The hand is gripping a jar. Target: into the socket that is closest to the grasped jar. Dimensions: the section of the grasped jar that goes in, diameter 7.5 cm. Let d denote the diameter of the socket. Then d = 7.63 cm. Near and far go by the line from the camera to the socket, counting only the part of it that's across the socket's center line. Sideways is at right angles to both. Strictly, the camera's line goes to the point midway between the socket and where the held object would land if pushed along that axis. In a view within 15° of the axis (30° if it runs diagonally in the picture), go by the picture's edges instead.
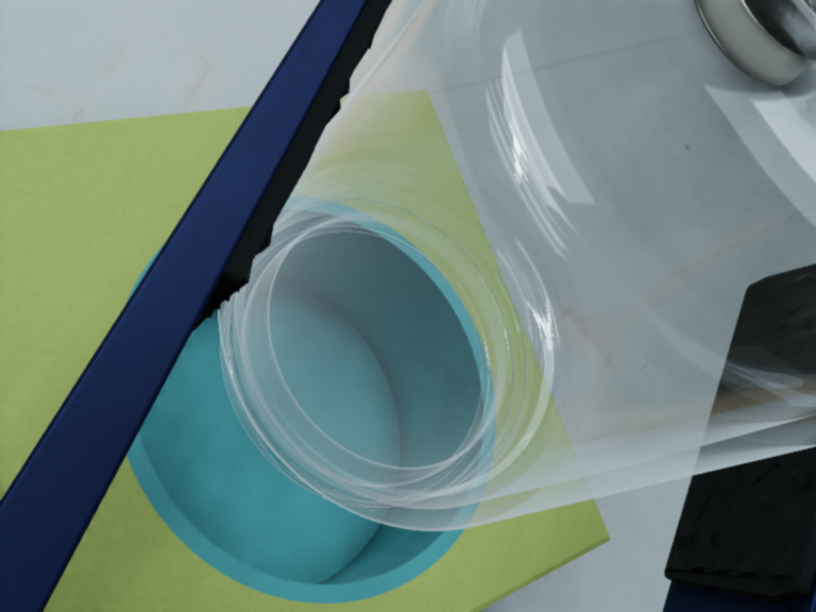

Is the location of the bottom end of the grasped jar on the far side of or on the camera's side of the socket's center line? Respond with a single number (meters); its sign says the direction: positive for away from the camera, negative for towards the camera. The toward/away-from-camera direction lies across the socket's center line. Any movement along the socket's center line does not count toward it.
+0.0094
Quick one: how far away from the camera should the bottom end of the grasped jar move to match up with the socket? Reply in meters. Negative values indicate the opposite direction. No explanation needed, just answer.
-0.0094
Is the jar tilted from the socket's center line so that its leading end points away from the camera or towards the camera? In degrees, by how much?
Away, 3°
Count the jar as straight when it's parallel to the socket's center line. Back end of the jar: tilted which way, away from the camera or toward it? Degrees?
Toward the camera, 3°
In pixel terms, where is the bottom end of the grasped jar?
(364, 356)
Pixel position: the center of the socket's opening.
(325, 385)
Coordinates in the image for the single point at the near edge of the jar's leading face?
(242, 431)
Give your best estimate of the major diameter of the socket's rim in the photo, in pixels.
386 px
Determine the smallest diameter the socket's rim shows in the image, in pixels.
338 px
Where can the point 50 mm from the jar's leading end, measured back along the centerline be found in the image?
(498, 268)
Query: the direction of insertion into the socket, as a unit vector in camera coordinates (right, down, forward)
[-0.50, 0.33, 0.80]
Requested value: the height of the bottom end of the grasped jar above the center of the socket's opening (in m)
0.0033 m
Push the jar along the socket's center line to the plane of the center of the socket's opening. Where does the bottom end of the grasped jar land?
(357, 361)
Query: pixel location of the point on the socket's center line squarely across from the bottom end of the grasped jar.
(332, 380)
